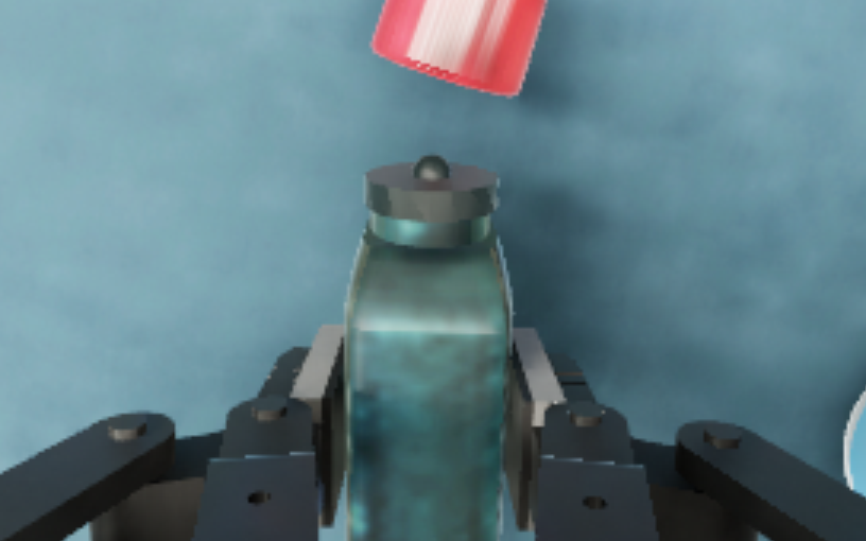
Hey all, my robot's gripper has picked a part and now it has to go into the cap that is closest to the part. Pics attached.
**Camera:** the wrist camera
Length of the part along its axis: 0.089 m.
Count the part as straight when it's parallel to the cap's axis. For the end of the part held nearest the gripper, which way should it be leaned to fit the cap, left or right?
left
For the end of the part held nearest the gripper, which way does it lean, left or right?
right
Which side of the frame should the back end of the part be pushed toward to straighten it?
Left
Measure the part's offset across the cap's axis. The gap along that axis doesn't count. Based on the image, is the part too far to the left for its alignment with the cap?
No
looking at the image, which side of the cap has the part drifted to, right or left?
right
